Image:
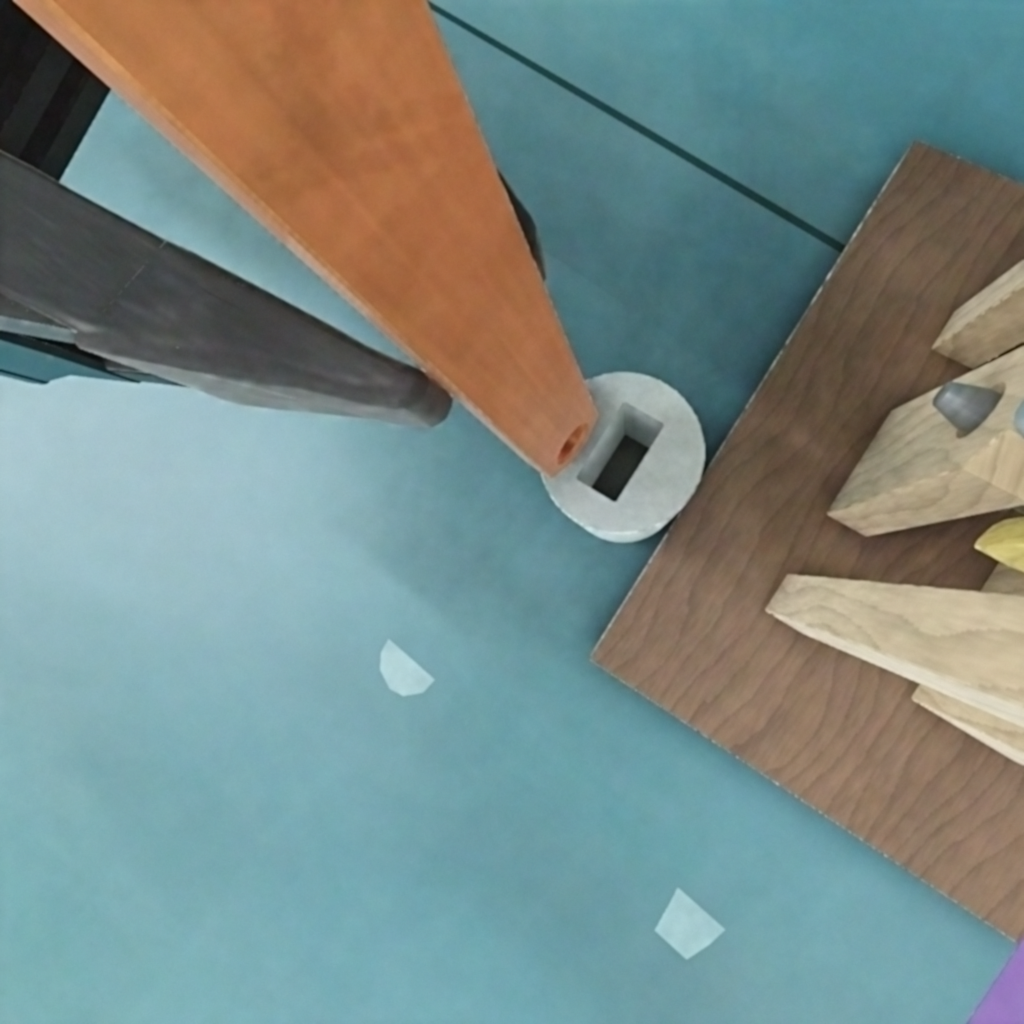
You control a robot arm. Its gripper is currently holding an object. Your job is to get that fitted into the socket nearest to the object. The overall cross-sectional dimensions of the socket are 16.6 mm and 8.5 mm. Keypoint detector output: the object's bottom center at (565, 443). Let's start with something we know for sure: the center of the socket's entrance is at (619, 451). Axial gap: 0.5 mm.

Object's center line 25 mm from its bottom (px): (536, 402)
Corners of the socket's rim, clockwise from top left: (624, 400), (665, 424), (615, 503), (575, 478)
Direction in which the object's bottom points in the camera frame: [0.25, 0.13, 0.96]
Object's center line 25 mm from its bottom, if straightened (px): (547, 411)
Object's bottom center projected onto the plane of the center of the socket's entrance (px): (565, 444)

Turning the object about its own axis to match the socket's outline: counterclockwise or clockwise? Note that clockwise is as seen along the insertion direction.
Counterclockwise

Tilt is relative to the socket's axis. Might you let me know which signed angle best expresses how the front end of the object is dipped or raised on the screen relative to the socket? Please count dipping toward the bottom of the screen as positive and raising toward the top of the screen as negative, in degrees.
+3.0°

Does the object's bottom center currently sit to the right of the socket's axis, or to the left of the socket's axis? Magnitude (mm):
9.7 mm left

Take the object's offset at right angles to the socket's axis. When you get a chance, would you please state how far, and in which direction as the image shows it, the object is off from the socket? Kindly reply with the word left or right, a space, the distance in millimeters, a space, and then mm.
left 9.7 mm

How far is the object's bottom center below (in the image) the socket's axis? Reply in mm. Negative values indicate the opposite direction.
-1.8

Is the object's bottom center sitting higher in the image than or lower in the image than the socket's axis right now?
Higher

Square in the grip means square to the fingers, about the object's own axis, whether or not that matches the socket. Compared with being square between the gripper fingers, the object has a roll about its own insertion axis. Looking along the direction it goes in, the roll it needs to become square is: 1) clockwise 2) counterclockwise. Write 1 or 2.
2

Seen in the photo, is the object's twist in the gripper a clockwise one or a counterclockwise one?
It's a clockwise twist.
